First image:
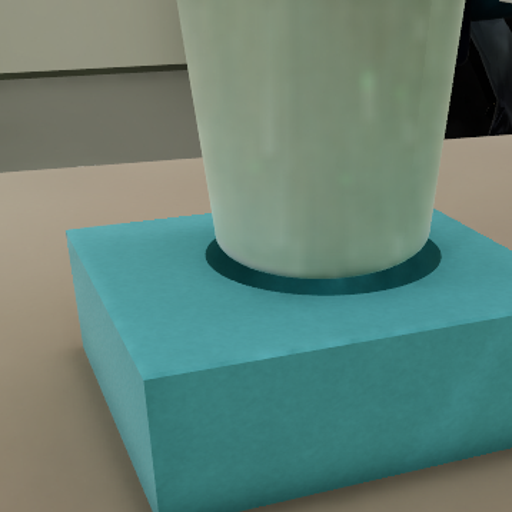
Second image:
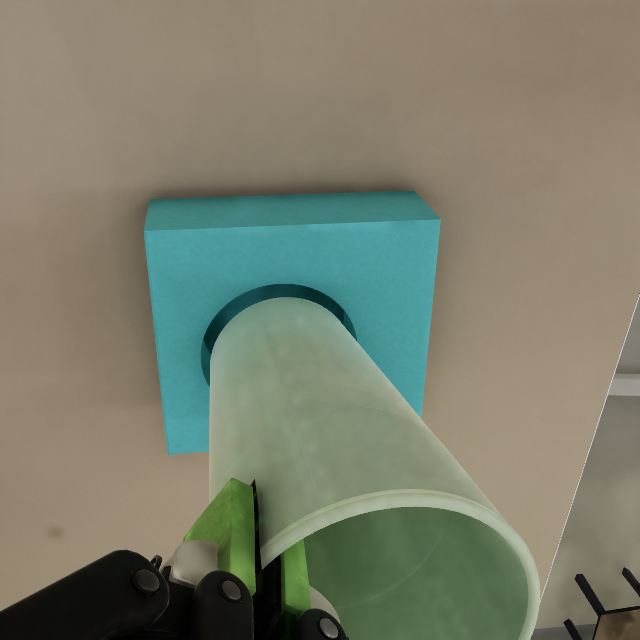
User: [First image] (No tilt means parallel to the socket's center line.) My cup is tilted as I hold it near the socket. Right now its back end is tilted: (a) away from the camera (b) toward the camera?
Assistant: b
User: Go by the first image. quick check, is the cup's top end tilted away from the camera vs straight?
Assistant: no
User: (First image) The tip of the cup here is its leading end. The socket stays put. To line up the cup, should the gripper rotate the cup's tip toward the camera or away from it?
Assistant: Rotate the tip 5° toward the camera.
